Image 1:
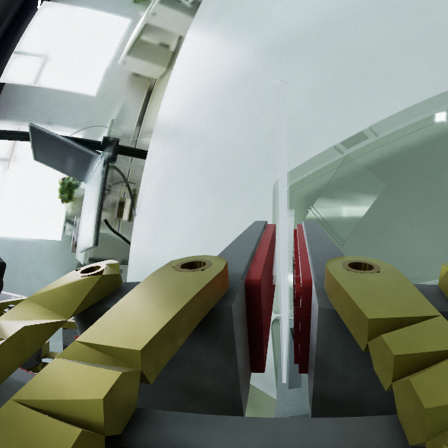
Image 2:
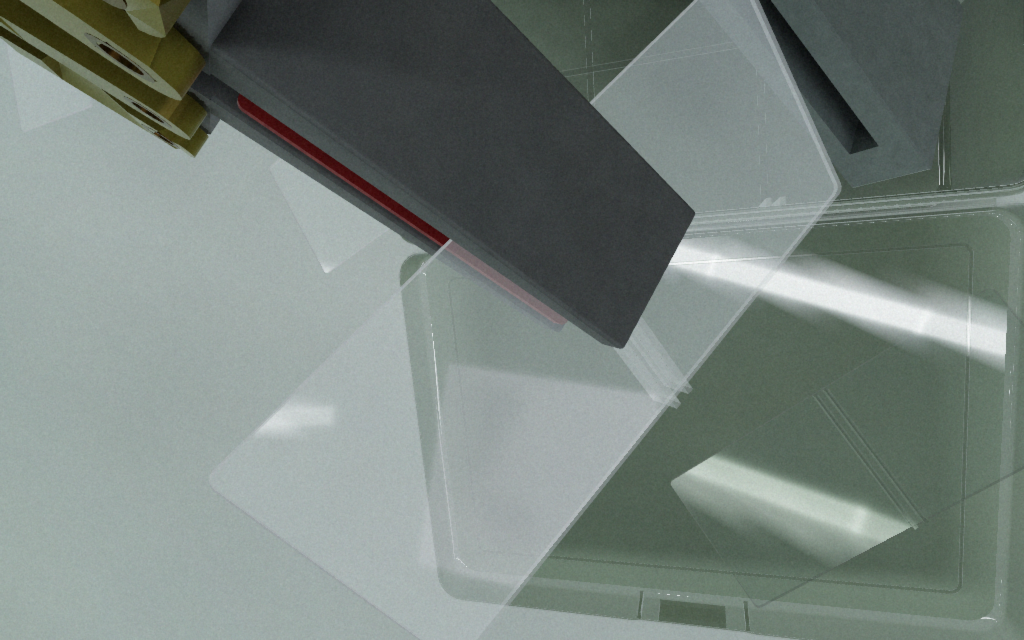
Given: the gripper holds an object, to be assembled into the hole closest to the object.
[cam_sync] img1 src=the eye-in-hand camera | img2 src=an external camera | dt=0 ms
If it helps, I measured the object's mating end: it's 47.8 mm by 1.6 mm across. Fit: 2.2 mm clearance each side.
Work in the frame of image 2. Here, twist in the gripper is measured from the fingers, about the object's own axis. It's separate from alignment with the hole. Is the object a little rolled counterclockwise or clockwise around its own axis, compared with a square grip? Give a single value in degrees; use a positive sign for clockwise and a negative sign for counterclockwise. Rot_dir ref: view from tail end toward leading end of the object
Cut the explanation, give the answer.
1

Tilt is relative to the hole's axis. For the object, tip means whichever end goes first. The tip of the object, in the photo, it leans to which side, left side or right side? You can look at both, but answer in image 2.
right

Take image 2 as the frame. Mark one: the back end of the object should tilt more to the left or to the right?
right

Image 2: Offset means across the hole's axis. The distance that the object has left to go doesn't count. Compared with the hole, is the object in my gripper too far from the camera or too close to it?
It's too close to the camera.

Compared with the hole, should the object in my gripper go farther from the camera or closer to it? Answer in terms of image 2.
It should go farther from the camera.

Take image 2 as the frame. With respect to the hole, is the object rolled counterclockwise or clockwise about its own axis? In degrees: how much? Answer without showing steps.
clockwise, 3°

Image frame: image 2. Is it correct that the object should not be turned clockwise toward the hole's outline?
Yes

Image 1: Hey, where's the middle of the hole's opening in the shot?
x=295, y=353

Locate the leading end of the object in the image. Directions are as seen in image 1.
x=286, y=342

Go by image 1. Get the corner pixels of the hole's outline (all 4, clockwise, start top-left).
x=290, y=328, x=300, y=326, x=301, y=387, x=288, y=389

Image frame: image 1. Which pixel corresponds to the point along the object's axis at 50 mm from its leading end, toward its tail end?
x=284, y=253

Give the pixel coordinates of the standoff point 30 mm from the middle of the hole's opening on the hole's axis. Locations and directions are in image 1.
x=282, y=300

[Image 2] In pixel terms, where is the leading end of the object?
x=792, y=85

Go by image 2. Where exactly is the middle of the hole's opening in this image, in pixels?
x=799, y=65

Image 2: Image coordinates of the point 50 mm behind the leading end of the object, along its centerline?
x=623, y=274

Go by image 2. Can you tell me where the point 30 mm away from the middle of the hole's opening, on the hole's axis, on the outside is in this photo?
x=759, y=190

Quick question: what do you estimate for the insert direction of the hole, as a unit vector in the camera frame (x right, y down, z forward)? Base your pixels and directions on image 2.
[0.39, -0.87, 0.32]

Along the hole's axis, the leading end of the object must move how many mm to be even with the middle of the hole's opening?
8.9 mm

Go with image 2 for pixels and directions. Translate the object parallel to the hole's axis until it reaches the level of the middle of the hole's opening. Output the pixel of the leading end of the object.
x=804, y=50

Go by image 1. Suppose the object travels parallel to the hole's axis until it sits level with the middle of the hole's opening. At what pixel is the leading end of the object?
x=290, y=357
